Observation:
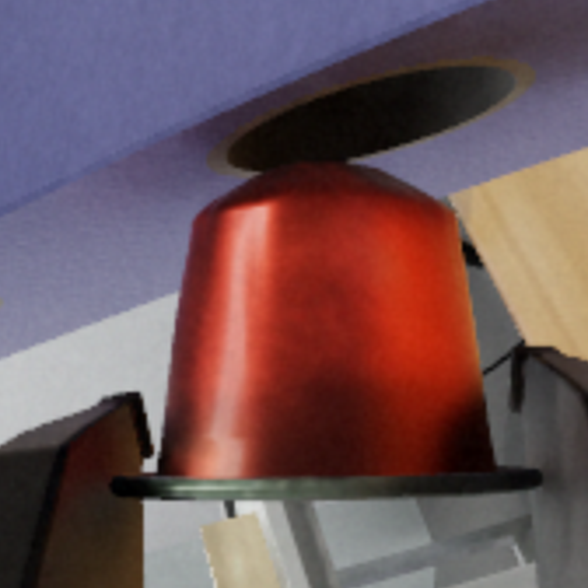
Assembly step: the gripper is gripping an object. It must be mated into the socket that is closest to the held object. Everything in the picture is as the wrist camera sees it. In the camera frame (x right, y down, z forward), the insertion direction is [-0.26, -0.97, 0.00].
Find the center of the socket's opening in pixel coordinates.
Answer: (372, 121)

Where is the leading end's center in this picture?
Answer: (320, 176)

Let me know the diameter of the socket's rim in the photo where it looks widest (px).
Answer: 301

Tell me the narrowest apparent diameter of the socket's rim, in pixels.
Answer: 71

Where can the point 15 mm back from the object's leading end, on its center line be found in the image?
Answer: (324, 346)

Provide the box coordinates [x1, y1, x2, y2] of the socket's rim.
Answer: [226, 65, 516, 171]

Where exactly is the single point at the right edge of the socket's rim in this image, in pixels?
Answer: (516, 84)

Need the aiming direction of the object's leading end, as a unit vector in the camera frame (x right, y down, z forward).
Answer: [-0.02, -1.00, 0.00]

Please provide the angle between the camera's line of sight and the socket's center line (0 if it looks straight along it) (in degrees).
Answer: 76

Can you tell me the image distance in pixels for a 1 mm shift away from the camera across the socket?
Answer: 2.5

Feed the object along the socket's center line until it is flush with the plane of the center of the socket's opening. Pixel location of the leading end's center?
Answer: (306, 127)

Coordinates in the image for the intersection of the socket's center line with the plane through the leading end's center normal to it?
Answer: (385, 168)

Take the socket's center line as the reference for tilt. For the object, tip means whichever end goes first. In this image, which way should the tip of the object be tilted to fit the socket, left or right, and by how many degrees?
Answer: Left, 14 degrees

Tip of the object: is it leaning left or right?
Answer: Right.

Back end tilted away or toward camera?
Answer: toward

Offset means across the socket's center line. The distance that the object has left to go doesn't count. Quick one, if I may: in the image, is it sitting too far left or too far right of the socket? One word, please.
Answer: left

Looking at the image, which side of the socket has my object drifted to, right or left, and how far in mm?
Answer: Left, 5.8 mm

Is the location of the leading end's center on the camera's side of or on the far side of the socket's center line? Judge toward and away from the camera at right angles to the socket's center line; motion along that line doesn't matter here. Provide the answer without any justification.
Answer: camera's side

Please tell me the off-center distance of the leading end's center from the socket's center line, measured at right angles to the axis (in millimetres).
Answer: 7.4
